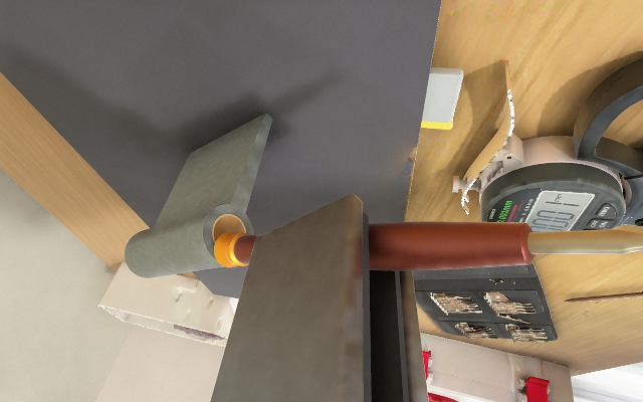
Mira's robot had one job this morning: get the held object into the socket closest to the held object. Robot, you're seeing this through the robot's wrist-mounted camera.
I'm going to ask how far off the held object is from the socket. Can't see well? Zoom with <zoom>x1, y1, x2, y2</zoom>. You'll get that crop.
<zoom>140, 150, 290, 300</zoom>
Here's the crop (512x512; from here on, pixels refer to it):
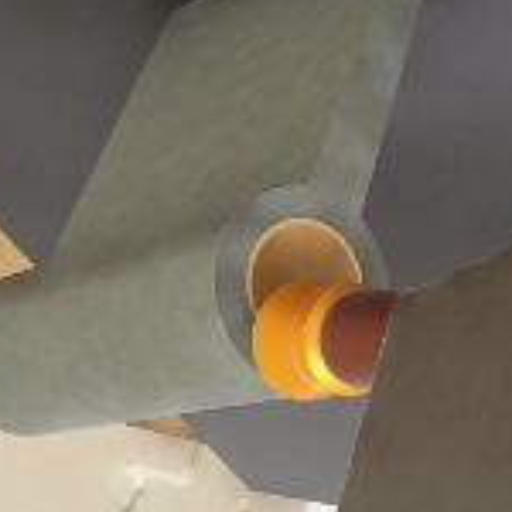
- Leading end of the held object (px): x=303, y=339
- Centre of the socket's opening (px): x=307, y=286
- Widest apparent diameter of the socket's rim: 128 px
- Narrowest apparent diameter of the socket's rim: 105 px
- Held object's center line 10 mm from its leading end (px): x=360, y=338
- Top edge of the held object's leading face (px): x=294, y=281
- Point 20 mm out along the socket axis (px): x=433, y=255
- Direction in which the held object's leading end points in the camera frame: [-0.70, 0.10, 0.70]
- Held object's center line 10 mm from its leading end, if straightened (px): x=368, y=326
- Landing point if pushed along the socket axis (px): x=265, y=347
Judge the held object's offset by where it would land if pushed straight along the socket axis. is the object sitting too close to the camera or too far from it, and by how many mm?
too close to the camera, 6.5 mm
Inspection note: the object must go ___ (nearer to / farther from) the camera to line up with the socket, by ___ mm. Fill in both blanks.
Farther from, 6.5 mm
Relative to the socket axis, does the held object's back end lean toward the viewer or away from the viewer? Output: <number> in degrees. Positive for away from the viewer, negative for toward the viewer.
-6
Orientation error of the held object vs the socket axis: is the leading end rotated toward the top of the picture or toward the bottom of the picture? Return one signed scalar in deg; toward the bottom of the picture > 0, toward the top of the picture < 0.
-5
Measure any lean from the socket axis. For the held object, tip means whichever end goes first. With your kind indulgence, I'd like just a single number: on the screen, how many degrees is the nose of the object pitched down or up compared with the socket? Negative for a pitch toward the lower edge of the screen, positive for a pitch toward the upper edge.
+5°
